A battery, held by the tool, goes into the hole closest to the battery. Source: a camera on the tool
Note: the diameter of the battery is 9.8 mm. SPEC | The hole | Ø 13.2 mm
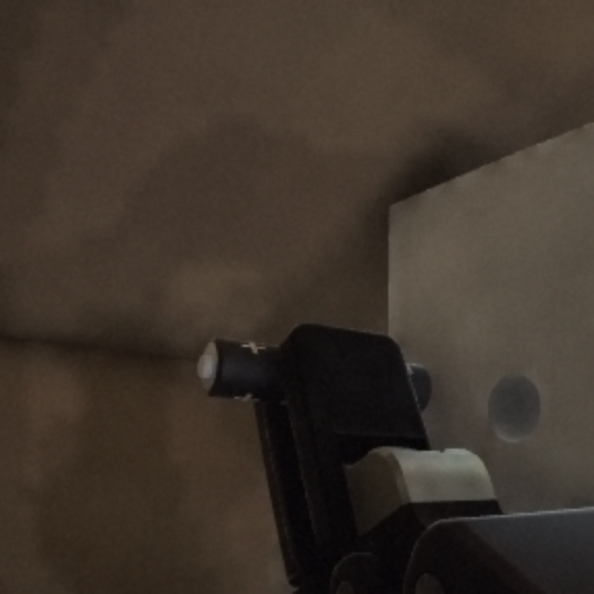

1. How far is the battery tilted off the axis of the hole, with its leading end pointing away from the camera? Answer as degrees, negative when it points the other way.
-5

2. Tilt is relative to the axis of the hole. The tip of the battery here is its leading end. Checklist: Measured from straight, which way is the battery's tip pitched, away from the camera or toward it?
The tip is pitched 5° toward the camera.

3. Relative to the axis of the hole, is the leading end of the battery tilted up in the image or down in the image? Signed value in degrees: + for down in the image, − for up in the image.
+1

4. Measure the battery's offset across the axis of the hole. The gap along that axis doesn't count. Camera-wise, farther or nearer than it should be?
Farther

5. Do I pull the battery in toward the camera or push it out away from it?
Pull it in toward the camera, 13.0 mm.
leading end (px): [418, 390]
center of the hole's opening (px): [513, 408]
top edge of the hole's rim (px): [515, 373]
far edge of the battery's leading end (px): [403, 389]
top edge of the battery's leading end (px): [420, 365]
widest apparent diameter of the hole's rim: 69 px
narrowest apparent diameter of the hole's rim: 52 px
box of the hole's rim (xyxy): [487, 373, 540, 442]
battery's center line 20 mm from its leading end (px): [328, 380]
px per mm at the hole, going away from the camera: 4.0
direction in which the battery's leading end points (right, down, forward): [0.77, 0.13, 0.62]
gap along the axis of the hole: 13.2 mm
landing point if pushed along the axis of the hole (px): [466, 394]
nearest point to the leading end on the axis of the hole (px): [465, 404]
